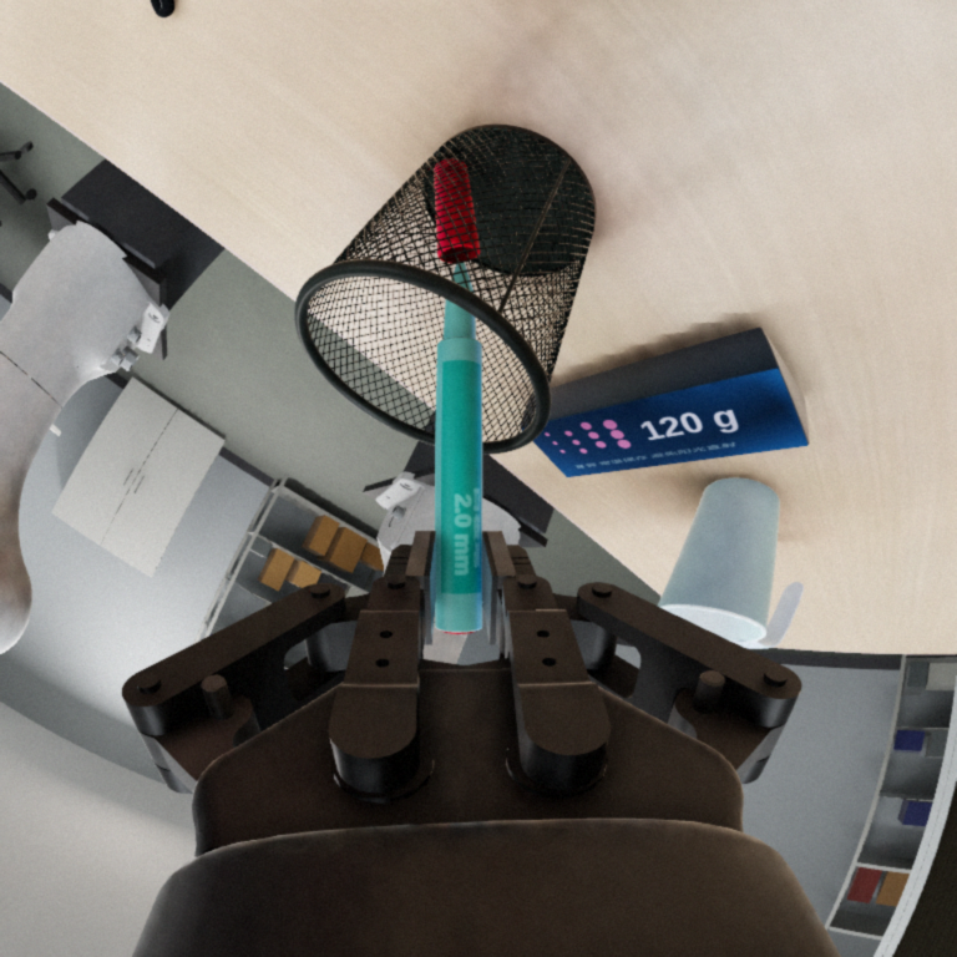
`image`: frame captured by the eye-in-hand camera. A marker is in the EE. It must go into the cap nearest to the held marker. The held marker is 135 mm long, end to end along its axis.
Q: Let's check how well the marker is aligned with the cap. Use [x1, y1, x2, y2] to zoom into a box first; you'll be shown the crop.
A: [380, 230, 510, 360]
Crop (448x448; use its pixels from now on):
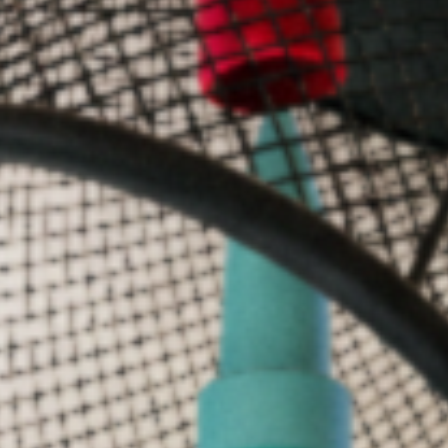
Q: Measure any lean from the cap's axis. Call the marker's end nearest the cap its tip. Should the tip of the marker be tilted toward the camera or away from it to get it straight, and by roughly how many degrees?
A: Toward the camera, 6.8°
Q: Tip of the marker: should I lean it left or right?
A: Left.
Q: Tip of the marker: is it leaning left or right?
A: Right.
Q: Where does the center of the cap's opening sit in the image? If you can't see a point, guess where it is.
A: [273, 84]
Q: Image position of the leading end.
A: [279, 111]
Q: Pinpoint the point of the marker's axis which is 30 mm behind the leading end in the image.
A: [275, 351]
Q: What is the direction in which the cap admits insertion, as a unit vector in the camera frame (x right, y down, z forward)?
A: [-0.10, -0.99, -0.02]
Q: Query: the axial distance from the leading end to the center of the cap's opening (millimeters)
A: 3.3 mm
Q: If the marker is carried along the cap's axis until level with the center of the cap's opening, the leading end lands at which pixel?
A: [276, 85]
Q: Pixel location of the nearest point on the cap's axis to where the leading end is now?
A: [275, 110]
